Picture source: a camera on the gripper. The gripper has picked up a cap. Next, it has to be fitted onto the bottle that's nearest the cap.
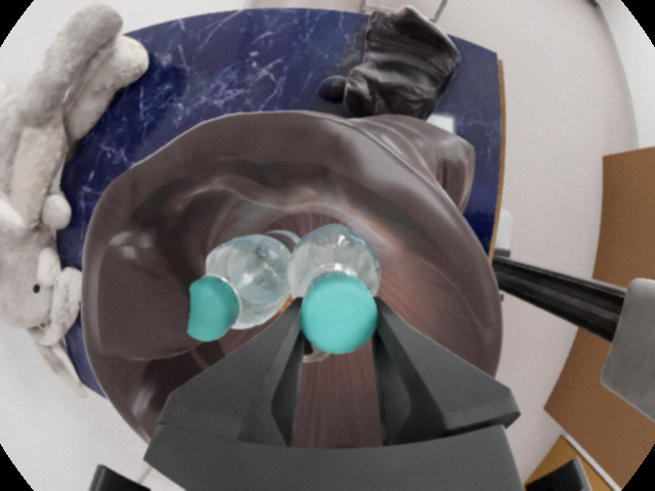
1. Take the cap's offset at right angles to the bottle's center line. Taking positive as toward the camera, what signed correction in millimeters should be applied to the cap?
+1.5 mm

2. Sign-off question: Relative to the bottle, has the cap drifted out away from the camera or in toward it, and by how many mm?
Out away from the camera, 1.5 mm

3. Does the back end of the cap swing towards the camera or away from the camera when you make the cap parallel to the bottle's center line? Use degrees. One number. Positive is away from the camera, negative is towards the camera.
1
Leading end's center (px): (337, 307)
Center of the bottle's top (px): (332, 294)
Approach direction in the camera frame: [0.03, -0.10, 1.00]
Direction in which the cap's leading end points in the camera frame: [0.01, -0.08, 1.00]
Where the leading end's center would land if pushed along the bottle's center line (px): (337, 297)
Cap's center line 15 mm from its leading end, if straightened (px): (338, 320)
